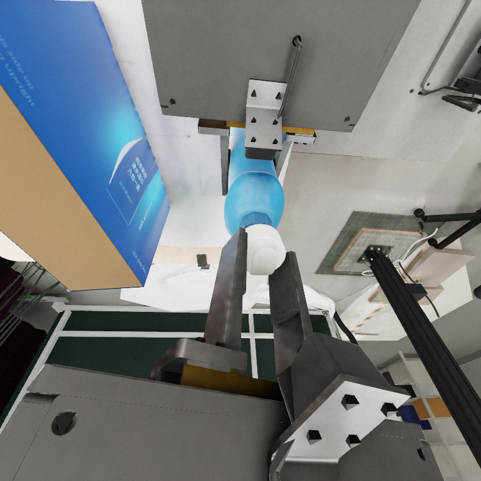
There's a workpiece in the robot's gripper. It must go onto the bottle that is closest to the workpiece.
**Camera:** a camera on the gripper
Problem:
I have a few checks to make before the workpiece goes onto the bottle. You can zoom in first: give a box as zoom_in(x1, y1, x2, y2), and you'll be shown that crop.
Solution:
zoom_in(210, 180, 320, 290)
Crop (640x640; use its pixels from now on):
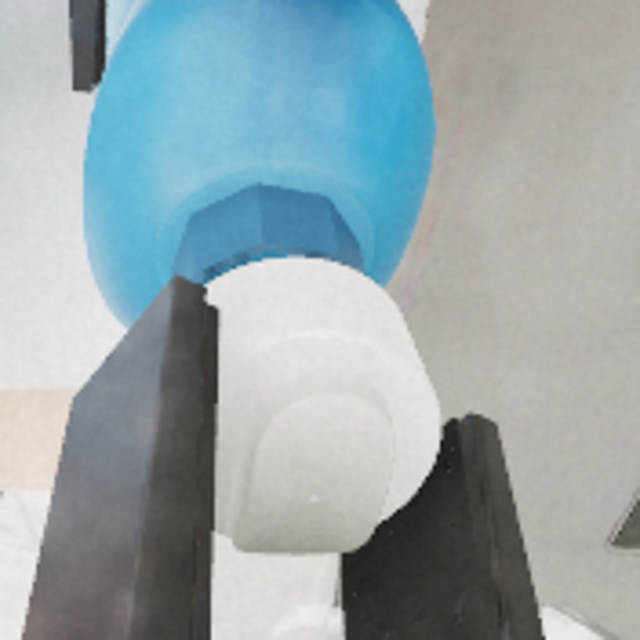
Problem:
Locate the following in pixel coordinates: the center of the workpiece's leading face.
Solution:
(283, 366)
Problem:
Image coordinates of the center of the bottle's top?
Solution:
(272, 316)
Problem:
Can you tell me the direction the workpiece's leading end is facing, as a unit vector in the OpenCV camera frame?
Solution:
[-0.07, -0.58, 0.81]
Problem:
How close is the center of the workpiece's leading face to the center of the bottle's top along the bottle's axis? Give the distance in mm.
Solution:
14.8 mm
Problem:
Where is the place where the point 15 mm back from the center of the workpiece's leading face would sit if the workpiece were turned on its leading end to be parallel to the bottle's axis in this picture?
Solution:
(295, 459)
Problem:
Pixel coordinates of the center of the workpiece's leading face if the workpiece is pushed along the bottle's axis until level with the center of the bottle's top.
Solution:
(273, 285)
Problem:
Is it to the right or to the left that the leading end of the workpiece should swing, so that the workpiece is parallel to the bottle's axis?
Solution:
right
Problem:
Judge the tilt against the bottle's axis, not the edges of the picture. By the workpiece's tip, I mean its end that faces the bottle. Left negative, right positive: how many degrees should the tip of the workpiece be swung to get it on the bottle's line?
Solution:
3°
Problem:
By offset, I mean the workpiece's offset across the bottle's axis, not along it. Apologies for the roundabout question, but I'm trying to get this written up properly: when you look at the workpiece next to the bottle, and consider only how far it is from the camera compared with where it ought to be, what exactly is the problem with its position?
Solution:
It's too close to the camera
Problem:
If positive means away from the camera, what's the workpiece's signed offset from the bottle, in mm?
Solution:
-5.7 mm
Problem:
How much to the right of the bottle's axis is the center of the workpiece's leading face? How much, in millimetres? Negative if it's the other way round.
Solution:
0.6
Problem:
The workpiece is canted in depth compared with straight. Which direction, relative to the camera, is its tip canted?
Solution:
Away from the camera
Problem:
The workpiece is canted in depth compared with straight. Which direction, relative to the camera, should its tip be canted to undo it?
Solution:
Toward the camera
